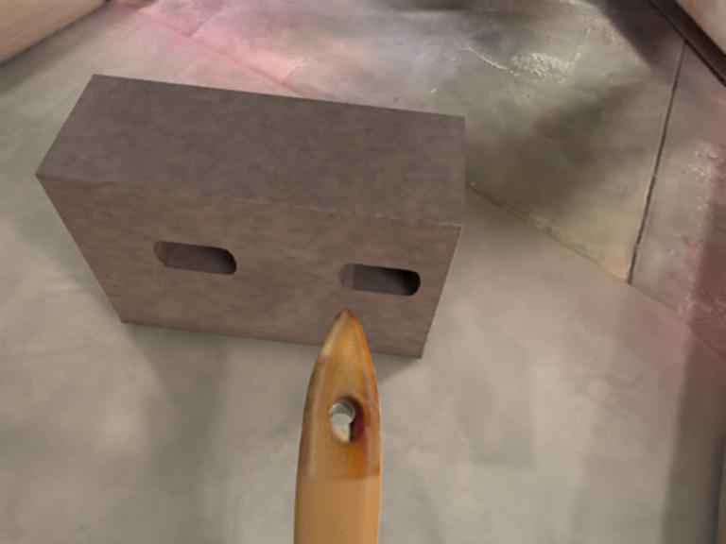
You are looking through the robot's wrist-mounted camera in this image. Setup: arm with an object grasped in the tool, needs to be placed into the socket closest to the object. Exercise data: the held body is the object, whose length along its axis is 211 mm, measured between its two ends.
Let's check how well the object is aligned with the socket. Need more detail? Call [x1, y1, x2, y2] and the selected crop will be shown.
[90, 104, 530, 544]
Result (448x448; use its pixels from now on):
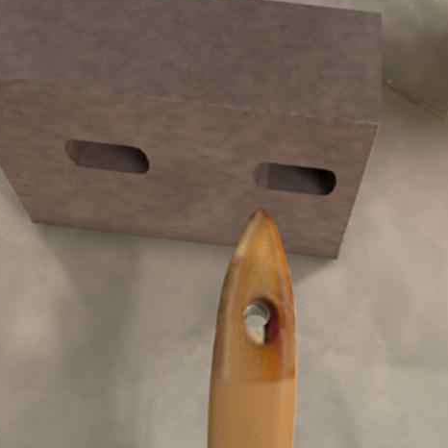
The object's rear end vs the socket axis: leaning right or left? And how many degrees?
right, 4°
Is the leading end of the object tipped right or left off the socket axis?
left
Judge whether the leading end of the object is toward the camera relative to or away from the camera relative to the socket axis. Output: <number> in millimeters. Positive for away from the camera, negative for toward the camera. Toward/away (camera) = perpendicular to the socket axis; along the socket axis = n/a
-4
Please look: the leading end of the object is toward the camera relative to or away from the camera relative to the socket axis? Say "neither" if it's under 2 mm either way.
toward
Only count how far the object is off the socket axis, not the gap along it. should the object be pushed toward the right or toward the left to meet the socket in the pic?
toward the right
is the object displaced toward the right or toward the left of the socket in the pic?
toward the left
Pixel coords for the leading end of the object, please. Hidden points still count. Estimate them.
x=261, y=210
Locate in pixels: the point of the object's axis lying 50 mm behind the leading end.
x=252, y=396
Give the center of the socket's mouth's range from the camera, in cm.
17.7 cm
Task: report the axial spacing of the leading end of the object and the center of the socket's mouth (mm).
14 mm
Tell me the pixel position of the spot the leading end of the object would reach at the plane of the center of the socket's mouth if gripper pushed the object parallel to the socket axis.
x=267, y=167
